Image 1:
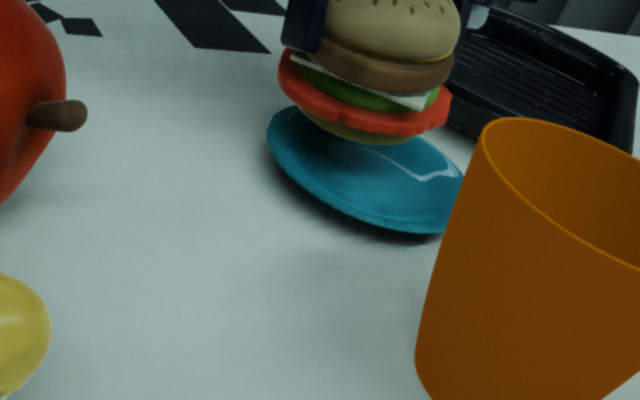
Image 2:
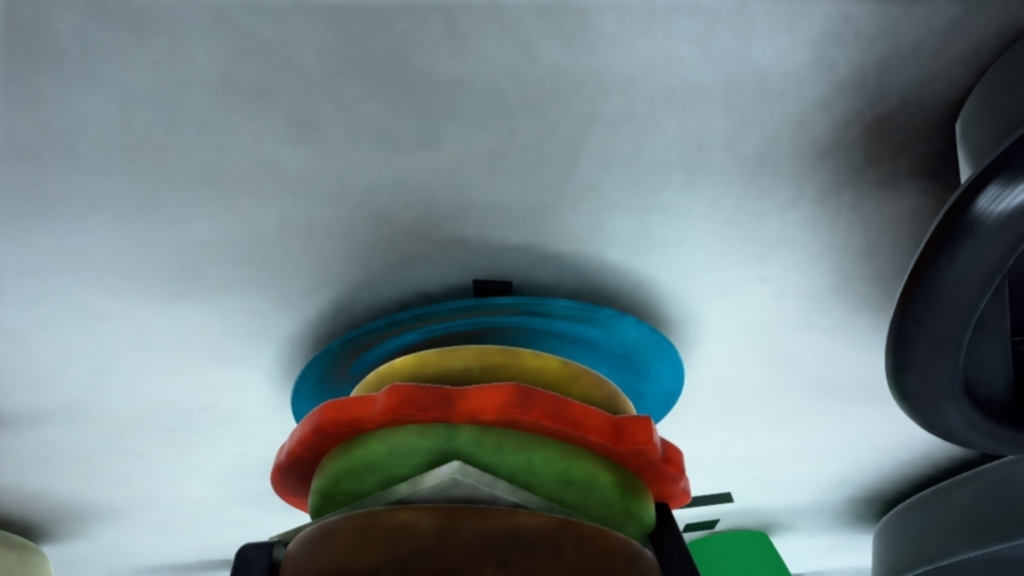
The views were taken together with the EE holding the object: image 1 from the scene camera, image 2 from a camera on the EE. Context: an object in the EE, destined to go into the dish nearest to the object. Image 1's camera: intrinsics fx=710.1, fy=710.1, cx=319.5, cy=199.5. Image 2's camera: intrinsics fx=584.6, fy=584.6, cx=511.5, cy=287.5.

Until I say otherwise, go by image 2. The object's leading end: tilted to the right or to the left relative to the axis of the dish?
right
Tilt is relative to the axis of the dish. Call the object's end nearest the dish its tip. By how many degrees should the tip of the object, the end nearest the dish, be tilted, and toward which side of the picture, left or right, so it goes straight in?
6° to the left
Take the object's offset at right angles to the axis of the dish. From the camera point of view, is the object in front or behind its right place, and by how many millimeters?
In front, 23.2 mm
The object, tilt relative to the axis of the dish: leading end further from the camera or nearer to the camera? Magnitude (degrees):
further, 1 degree
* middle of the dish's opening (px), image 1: (373, 160)
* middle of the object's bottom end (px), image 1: (356, 112)
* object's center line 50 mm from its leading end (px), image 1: (387, 9)
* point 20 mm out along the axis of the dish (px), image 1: (390, 122)
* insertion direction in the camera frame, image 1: [-0.33, 0.79, 0.51]
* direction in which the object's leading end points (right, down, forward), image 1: [-0.23, 0.80, 0.56]
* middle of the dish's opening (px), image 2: (492, 413)
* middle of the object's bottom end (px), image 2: (491, 413)
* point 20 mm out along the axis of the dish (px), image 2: (497, 490)
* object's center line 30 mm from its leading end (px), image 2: (483, 563)
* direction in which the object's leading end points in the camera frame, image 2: [0.03, -0.79, 0.61]
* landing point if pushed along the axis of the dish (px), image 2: (488, 369)
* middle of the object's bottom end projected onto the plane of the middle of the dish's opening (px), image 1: (348, 132)
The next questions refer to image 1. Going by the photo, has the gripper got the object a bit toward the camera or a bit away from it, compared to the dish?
A bit away from the camera, 17.3 mm.
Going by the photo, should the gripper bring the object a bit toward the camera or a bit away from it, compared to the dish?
A bit toward the camera, 17.3 mm.
